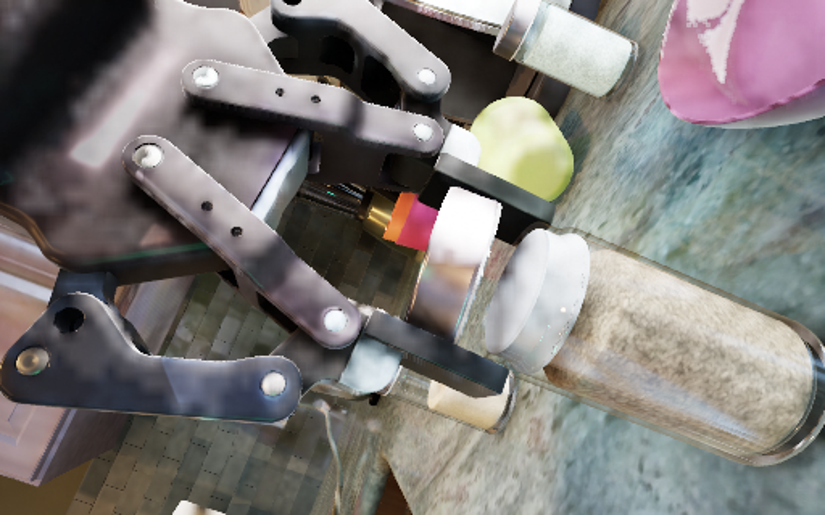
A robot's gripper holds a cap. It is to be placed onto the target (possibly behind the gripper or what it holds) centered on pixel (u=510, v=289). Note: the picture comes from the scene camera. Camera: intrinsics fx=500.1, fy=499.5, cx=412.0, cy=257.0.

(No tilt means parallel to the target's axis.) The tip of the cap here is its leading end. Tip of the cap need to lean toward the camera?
No
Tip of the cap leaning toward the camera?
Yes
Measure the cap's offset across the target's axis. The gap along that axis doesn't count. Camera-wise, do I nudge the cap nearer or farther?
nearer
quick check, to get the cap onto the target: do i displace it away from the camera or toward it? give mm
toward the camera, 2.7 mm
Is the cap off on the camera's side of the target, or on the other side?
the other side
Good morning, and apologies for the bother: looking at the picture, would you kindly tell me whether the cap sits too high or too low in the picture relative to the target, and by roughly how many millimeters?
Too low, by 1.6 mm
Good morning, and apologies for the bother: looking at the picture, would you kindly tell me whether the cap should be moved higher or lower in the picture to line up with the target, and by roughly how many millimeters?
Higher, by 1.6 mm
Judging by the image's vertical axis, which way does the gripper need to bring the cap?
Up
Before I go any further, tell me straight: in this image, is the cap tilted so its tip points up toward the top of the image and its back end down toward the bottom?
Yes
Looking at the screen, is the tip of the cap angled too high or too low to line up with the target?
Too high
